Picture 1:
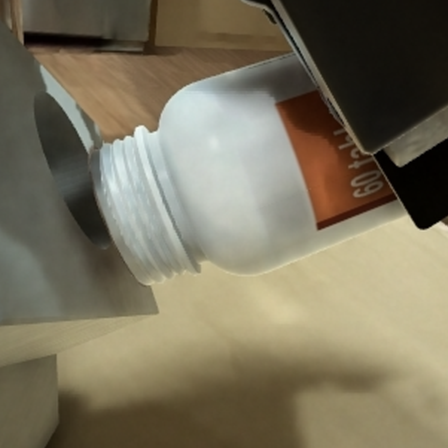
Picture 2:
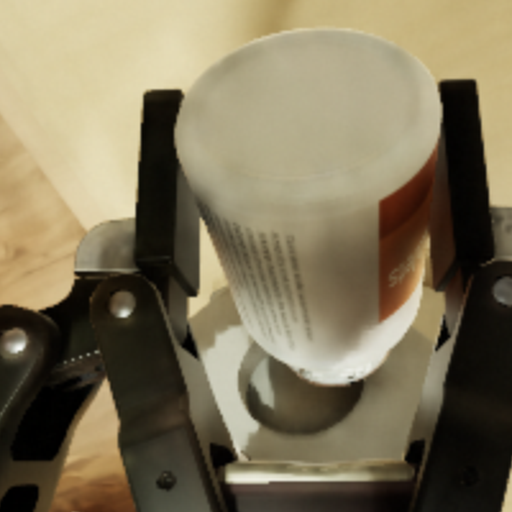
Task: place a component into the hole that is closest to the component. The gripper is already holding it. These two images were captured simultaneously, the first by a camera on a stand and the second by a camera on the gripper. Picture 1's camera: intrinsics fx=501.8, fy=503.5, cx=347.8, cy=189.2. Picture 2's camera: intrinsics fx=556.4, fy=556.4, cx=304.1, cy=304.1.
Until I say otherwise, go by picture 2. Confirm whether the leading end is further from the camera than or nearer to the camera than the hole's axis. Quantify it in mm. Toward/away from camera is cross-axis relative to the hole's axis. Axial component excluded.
further, 7.9 mm
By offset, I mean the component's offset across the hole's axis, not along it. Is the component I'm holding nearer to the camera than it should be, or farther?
It's farther than it should be.
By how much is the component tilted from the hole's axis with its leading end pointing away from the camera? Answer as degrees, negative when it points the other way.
1
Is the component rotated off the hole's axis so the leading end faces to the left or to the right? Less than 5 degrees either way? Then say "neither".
neither
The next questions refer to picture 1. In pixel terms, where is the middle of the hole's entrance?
(76, 171)
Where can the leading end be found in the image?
(121, 217)
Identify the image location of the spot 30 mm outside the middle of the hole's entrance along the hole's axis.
(196, 133)
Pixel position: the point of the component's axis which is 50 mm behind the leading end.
(312, 150)
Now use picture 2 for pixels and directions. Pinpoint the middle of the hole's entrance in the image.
(300, 373)
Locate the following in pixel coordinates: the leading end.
(334, 334)
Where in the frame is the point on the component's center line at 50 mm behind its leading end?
(320, 230)
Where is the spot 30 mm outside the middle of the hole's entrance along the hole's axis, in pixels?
(287, 323)
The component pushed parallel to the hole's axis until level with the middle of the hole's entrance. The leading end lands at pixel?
(335, 345)
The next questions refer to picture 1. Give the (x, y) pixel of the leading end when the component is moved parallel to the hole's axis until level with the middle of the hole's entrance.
(93, 227)
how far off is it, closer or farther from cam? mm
closer, 5.3 mm
